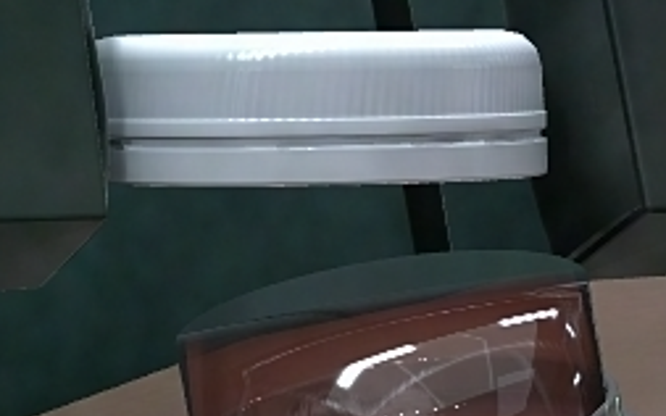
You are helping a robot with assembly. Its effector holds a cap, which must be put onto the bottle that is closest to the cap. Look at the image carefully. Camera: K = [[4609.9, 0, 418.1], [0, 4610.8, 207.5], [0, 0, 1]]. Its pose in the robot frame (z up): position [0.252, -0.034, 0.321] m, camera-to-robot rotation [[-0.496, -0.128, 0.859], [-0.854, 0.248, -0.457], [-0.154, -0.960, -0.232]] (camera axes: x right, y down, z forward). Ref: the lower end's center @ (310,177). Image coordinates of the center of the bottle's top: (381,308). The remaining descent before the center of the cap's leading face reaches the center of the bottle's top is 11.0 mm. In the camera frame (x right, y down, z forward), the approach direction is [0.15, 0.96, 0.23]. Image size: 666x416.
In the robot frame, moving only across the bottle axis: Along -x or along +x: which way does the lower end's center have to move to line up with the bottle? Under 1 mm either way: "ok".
-x

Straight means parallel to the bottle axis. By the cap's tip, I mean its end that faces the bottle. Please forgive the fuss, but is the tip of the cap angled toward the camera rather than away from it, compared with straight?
Yes

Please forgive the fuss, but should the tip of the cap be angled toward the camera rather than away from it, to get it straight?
No

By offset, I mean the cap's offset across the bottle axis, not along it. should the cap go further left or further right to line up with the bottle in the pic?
further right

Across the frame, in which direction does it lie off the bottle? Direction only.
left

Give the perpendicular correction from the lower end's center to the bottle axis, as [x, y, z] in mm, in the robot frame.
[-6.4, -1.4, 0.0]

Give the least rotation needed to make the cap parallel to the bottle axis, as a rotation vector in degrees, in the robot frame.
[-12, -6, 0]

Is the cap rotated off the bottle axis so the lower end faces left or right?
Left

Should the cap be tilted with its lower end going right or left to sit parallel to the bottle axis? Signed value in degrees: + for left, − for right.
-8

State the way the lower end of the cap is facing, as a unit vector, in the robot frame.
[-0.10, 0.22, -0.97]

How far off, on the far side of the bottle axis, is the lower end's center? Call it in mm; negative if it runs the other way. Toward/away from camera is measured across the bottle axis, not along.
5.1

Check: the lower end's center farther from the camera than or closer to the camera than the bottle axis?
Farther

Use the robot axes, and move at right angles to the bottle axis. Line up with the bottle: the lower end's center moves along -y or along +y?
-y

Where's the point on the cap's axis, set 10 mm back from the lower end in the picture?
(308,59)

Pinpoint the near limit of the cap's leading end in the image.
(317,185)

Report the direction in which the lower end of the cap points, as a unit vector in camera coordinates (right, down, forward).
[0.02, 1.00, 0.04]

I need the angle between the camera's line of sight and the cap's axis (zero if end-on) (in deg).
88 degrees

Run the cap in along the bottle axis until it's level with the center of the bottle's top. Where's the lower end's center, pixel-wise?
(330,301)

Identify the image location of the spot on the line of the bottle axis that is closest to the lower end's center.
(361,182)

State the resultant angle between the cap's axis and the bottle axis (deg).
14 degrees
